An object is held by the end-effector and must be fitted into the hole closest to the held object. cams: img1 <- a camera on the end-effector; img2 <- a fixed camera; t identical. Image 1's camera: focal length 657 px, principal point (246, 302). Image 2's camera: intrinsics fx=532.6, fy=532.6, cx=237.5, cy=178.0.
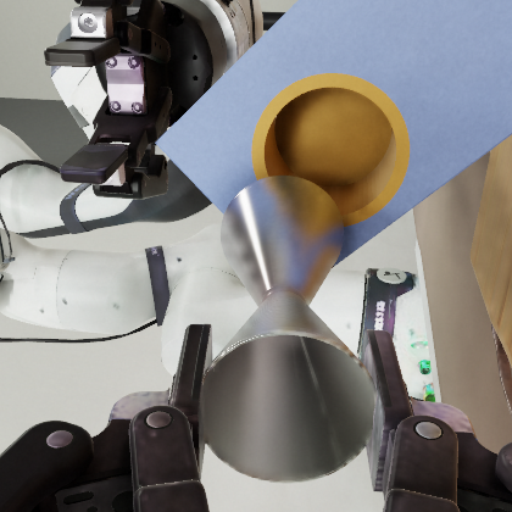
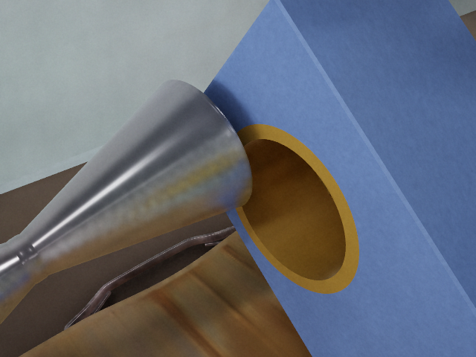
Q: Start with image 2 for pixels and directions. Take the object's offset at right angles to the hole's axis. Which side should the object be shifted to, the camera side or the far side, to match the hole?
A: The camera side, 13.8 mm.
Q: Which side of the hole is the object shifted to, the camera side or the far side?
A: The far side, 13.8 mm.
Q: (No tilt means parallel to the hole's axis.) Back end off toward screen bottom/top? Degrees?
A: Toward screen bottom, 6°
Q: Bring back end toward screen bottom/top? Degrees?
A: Toward screen top, 6°
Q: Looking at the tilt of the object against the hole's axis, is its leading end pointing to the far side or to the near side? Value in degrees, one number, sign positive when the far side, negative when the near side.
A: -2
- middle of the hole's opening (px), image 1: (329, 155)
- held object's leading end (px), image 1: (281, 235)
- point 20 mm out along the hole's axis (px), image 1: (327, 171)
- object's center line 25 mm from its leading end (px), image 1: (282, 259)
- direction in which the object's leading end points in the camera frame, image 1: [0.04, -0.44, 0.90]
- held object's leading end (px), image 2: (201, 145)
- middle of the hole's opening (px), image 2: (285, 211)
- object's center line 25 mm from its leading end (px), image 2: (140, 185)
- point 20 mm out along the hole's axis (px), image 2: (236, 241)
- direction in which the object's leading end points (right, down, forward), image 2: [0.72, -0.52, 0.46]
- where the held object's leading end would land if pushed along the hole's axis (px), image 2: (219, 137)
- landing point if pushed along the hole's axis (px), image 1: (283, 228)
